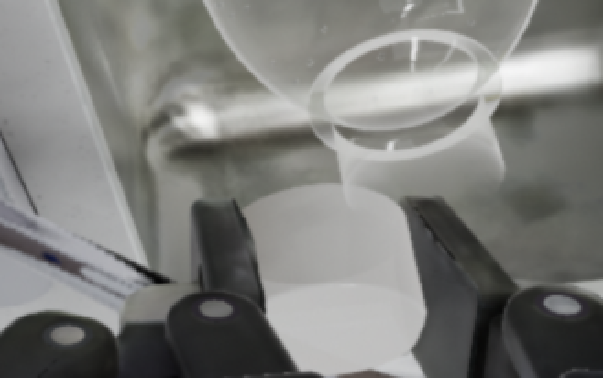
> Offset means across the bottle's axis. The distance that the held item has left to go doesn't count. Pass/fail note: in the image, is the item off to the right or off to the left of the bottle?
Off to the left
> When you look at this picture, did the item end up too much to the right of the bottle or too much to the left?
left
